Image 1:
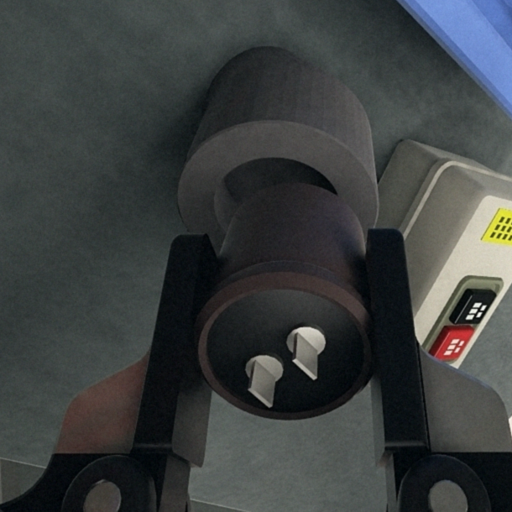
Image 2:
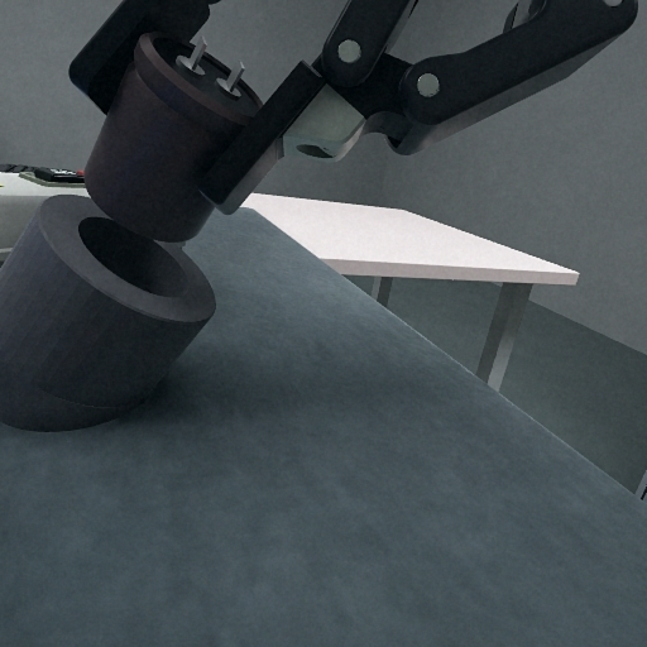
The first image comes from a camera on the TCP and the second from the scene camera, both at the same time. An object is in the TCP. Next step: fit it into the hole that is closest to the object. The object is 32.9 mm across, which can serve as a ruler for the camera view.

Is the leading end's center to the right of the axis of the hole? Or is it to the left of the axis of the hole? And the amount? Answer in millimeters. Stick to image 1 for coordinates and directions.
Right, 5.6 mm
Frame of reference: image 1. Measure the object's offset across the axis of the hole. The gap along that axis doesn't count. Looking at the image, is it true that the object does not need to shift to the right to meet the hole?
Yes
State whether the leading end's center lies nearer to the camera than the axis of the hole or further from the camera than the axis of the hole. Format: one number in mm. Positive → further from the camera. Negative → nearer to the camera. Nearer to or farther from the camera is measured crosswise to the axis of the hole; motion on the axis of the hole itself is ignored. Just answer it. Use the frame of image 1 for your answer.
-3.4
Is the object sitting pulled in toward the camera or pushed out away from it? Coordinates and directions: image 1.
Pulled in toward the camera, 3.4 mm.
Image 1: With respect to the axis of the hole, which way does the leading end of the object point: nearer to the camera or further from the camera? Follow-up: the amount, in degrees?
Further, 13°
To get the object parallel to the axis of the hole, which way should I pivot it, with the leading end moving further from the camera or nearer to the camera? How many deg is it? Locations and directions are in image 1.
Nearer, 13°
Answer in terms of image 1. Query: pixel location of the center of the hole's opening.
(277, 210)
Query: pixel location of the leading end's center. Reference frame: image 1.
(295, 242)
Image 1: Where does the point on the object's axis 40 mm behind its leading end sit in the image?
(284, 361)
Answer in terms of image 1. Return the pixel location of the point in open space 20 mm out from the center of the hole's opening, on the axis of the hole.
(270, 263)
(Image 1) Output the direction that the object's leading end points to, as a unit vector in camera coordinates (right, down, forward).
[0.02, -0.41, 0.91]
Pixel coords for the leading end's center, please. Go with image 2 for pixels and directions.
(145, 202)
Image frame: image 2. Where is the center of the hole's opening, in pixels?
(137, 256)
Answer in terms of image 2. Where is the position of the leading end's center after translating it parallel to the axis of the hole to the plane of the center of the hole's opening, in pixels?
(116, 243)
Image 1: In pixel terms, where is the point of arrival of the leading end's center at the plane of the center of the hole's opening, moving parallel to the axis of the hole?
(299, 202)
